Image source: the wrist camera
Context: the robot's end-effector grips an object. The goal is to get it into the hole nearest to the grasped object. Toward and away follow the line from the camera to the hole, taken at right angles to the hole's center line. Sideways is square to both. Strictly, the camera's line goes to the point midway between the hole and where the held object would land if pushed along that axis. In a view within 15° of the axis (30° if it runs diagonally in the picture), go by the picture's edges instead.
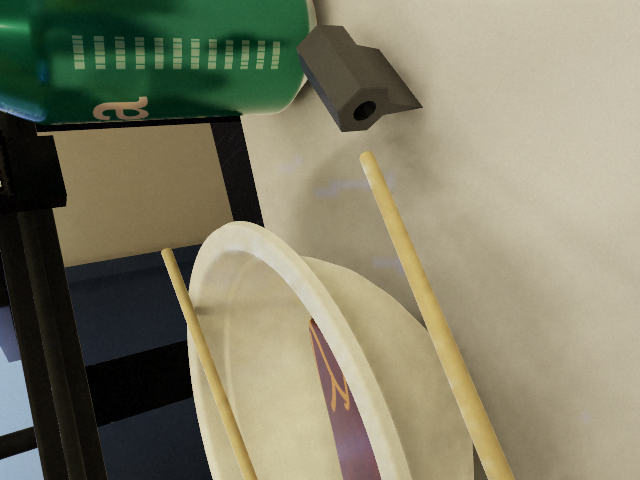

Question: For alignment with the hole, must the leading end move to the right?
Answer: yes
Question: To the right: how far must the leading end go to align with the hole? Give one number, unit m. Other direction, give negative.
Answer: 0.007
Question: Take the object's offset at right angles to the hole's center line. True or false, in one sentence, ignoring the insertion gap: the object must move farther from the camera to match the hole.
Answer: False, it must not move farther from the camera.
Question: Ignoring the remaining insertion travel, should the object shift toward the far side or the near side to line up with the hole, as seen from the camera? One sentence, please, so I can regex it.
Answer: It should shift toward the near side.
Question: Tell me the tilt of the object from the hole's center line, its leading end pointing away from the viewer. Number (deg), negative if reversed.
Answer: 16
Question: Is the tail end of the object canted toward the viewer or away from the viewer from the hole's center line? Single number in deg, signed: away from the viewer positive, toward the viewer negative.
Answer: -16
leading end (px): [366, 156]
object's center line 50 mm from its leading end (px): [421, 288]
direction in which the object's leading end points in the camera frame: [-0.21, -0.73, 0.65]
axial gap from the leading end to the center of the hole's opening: 0.013 m
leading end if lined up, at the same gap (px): [384, 140]
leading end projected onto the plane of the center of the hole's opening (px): [347, 126]
